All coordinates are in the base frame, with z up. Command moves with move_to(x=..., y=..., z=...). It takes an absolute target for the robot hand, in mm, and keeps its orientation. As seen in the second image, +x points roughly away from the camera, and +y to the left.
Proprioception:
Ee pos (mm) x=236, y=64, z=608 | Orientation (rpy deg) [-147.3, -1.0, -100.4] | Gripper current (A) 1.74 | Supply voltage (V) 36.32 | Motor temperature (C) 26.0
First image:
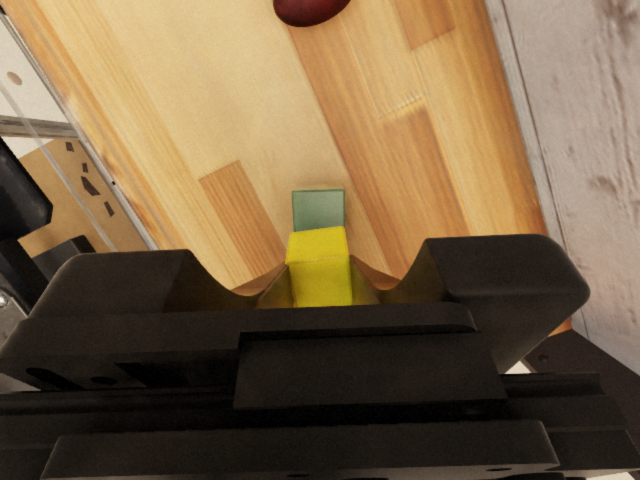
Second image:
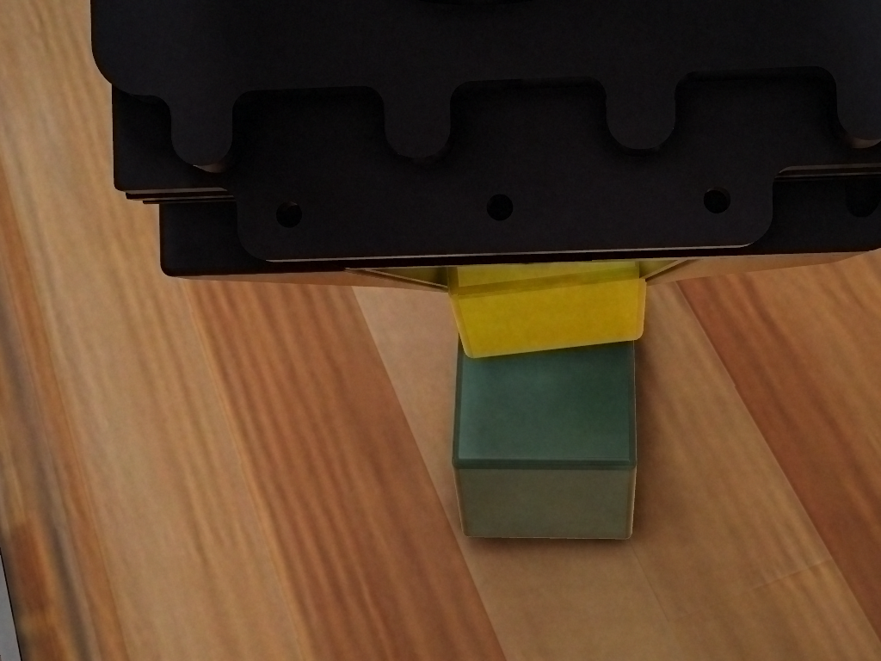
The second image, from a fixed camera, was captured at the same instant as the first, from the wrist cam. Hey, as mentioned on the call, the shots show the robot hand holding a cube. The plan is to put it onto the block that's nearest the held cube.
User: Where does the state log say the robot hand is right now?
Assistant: x=236, y=64, z=608

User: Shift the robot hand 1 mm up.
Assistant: move_to(x=236, y=64, z=609)
